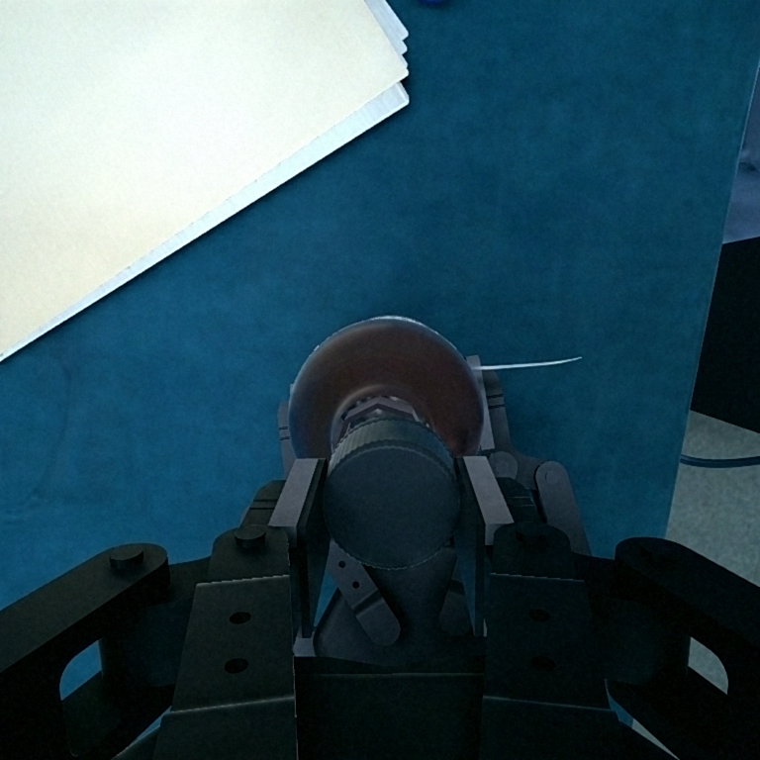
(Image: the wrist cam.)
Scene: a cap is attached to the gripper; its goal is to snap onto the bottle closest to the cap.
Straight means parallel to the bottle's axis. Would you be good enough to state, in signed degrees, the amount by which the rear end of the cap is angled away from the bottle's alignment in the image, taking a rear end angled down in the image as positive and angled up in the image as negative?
+7.1°

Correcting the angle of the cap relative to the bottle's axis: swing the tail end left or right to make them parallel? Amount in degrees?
left, 0.1 degrees

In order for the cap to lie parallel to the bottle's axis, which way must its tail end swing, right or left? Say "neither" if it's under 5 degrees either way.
neither

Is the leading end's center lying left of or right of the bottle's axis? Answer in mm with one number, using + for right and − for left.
2.6

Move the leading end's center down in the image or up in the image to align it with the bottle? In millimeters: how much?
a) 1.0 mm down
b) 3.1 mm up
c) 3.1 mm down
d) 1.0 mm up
b

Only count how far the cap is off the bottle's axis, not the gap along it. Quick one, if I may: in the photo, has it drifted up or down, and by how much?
Down, 3.1 mm
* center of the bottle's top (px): (381, 450)
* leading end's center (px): (391, 475)
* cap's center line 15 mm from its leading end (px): (391, 500)
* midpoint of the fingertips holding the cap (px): (391, 509)
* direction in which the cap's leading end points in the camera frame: [0.02, -0.22, 0.97]
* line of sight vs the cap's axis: 20.9 degrees

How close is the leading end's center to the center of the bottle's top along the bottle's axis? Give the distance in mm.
Unclear when looking along the axis: roughly 0 to 19 mm. A look from the side would help.
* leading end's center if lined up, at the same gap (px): (380, 462)
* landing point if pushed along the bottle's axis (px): (392, 462)
